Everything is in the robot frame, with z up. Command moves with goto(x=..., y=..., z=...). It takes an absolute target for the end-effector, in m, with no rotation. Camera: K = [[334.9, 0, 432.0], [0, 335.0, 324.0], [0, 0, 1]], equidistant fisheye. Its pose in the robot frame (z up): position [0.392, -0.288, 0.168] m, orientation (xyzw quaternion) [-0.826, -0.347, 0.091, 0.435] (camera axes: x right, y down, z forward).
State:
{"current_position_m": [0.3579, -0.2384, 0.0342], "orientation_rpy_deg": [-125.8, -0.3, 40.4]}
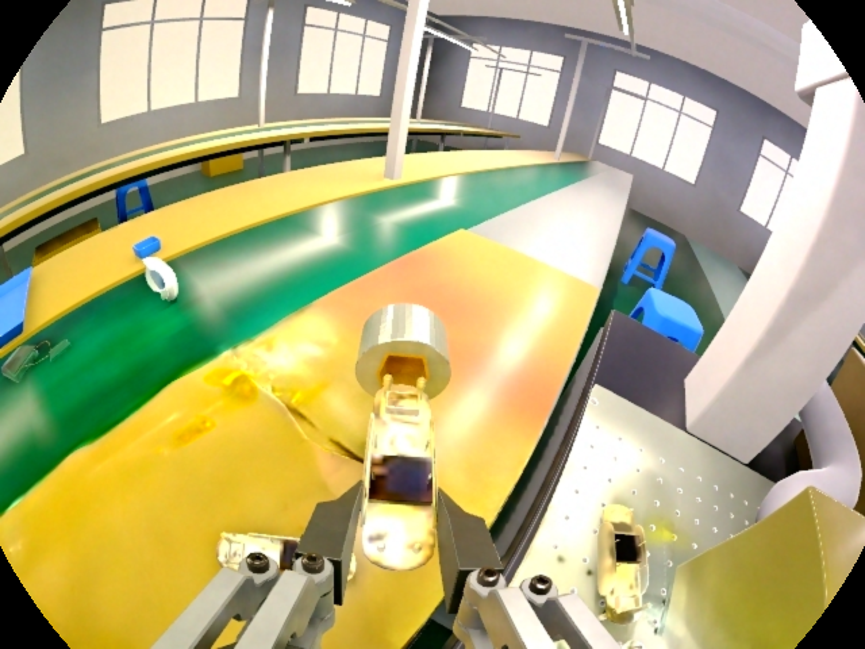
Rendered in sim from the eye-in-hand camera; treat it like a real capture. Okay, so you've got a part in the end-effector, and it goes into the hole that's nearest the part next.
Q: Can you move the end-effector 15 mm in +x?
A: goto(x=0.3729, y=-0.2384, z=0.0342)
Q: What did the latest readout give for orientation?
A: [-125.8, -0.3, 40.4]
